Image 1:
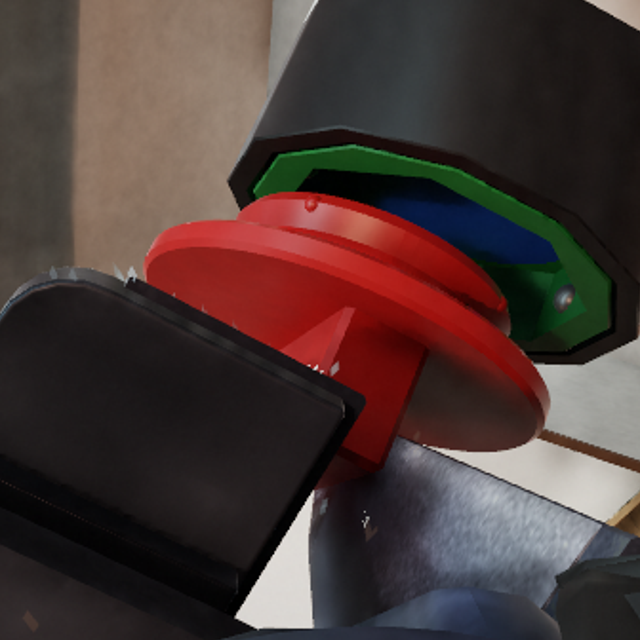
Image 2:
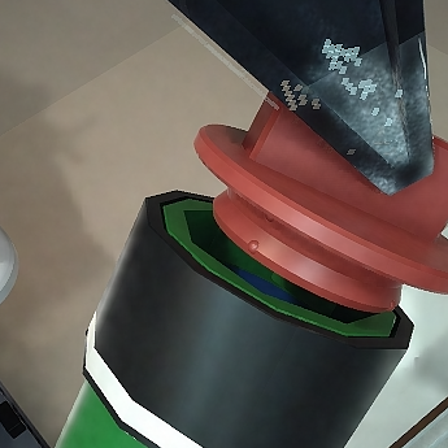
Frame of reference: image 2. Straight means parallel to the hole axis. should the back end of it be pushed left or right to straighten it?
left
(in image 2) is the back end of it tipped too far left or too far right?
right
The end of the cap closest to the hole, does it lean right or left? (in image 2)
It leans left.
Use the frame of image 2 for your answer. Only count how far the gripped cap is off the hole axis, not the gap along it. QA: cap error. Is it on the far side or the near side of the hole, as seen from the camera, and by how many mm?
Near side, 5 mm
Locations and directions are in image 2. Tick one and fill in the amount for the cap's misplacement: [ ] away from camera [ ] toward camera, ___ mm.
Toward camera, 5 mm
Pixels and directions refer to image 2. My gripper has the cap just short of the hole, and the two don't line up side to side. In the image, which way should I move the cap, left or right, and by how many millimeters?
Left, 3 mm
